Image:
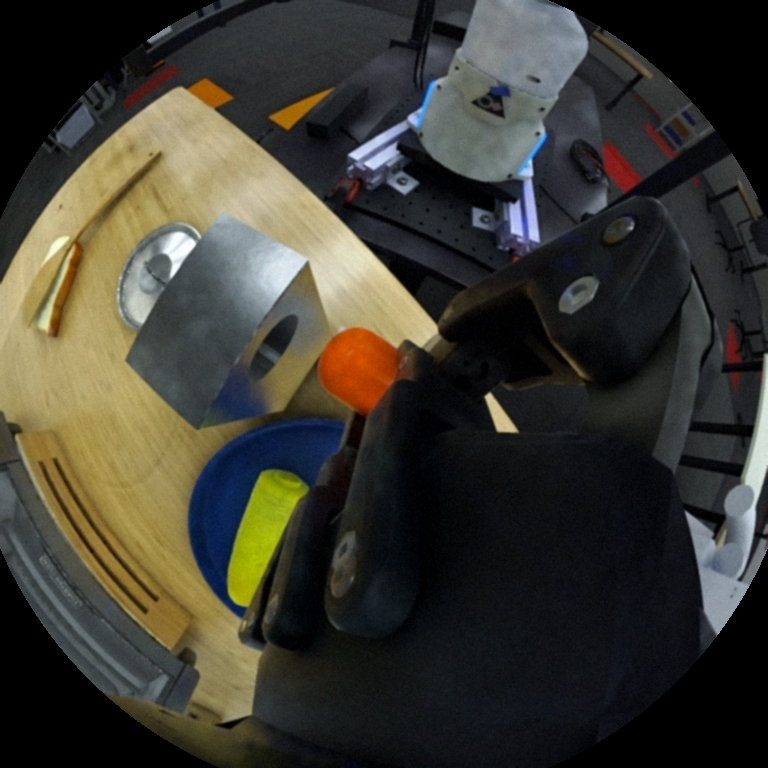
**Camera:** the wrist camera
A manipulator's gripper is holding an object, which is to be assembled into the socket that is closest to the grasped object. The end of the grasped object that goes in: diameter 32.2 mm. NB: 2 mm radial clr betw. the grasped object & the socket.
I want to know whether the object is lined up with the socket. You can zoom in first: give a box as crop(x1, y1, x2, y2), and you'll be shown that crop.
crop(200, 220, 460, 480)
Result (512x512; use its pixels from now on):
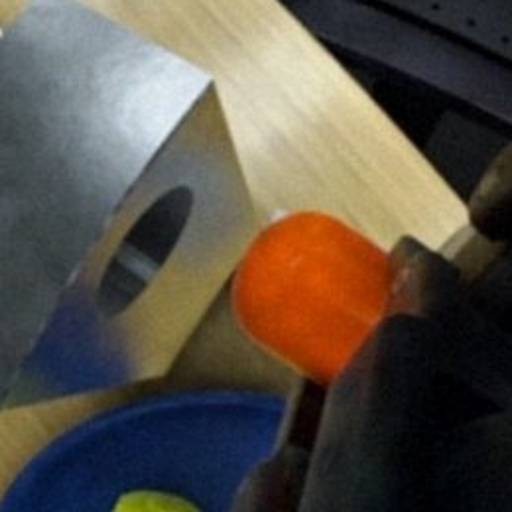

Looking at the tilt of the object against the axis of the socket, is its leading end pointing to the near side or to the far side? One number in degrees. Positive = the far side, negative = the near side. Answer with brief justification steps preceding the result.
If it were straight, the object would be seen about 80° from end-on
It's seen about 82° from end-on
Its back end leans 82 - 80 = 2° to the far side, so its leading end points to the near side
Final answer: -2

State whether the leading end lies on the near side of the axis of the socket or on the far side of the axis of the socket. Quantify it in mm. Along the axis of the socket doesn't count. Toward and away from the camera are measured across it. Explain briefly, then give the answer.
Leading end at (249, 248), socket at (145, 253)
Gap along the axis ≈ 20.0 mm
Pushed straight in, it lands at (176, 200)
Its miss has a component of 4.1 px to the near side
Scale that way ≈ 1.37 px/mm
Offset = 4.1 / 1.37 = 3.0 mm
Final answer: 3.0 mm to the near side

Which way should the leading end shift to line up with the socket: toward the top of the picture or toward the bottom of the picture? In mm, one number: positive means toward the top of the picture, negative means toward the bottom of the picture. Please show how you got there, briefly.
Leading end at (249, 248), socket at (145, 253)
Gap along the axis ≈ 20.0 mm
Pushed straight in, it lands at (176, 200)
Its miss has a component of 61.6 px toward the top of the picture
Scale that way ≈ 4.46 px/mm
Offset = 61.6 / 4.46 = 13.8 mm
Final answer: -13.8
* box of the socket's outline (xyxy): [95, 185, 192, 319]
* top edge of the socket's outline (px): (190, 188)
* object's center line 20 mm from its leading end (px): (325, 299)
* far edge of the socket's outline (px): (165, 262)
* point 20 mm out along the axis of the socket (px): (215, 302)
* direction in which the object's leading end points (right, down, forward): [-0.83, -0.56, -0.10]
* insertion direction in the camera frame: [-0.83, -0.55, -0.07]
